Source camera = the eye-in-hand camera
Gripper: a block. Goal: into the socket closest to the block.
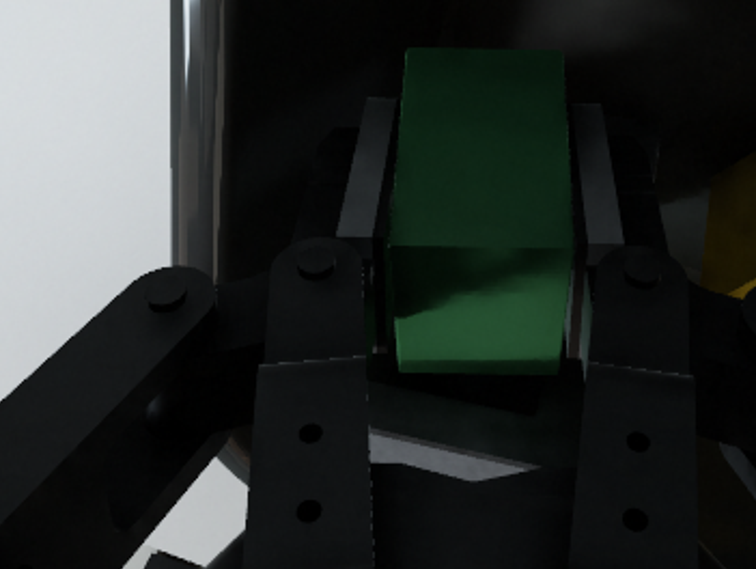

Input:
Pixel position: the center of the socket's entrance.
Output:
[478, 302]

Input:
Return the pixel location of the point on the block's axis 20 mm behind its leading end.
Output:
[481, 203]

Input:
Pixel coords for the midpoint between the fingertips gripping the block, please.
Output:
[482, 168]

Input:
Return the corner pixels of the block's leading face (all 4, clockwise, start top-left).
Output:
[412, 180], [550, 182], [558, 376], [398, 374]

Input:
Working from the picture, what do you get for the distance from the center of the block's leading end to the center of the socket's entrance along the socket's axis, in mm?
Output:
5.8

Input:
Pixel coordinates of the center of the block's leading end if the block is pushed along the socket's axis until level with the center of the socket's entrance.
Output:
[479, 294]

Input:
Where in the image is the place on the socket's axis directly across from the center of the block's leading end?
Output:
[479, 279]

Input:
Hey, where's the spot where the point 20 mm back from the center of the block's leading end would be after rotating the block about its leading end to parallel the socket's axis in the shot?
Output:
[482, 184]

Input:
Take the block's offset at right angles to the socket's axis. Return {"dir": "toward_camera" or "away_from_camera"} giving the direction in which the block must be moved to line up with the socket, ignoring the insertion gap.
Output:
{"dir": "toward_camera"}

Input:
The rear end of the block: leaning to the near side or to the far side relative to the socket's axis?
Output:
Near side

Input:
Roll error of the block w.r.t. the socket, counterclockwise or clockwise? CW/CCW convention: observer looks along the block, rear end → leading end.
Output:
Counterclockwise

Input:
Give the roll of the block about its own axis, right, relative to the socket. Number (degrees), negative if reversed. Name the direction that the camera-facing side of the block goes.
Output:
13

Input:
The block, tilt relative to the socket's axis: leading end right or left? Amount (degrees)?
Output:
0°

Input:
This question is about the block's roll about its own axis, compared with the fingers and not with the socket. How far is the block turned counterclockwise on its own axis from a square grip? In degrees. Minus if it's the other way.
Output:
1

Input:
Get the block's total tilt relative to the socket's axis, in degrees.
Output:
12
